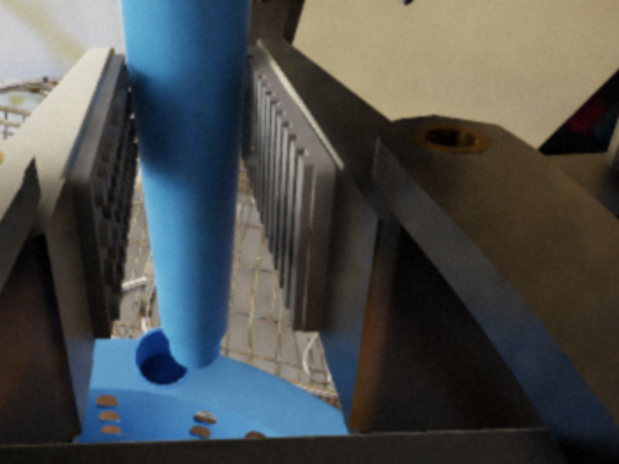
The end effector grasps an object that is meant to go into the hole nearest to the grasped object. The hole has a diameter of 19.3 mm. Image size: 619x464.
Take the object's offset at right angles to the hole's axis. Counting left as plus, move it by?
10.2 mm
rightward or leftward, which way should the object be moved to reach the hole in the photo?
leftward
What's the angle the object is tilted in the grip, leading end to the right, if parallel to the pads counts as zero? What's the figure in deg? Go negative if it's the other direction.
0
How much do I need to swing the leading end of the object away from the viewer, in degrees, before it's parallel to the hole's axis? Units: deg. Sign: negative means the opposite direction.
6
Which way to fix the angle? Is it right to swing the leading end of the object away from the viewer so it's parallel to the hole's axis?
Yes
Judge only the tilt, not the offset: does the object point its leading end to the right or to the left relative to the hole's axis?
Right
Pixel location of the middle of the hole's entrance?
(163, 357)
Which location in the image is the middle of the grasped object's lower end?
(195, 345)
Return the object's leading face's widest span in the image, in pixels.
51
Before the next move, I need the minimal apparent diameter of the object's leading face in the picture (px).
47
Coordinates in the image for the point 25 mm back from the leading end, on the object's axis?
(194, 309)
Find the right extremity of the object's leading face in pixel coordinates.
(220, 349)
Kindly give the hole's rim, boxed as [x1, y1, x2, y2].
[136, 331, 190, 385]
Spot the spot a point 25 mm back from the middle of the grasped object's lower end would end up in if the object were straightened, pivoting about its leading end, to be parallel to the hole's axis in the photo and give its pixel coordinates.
(201, 318)
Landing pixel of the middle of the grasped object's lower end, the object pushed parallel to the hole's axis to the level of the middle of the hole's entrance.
(192, 357)
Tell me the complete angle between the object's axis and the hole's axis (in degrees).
9
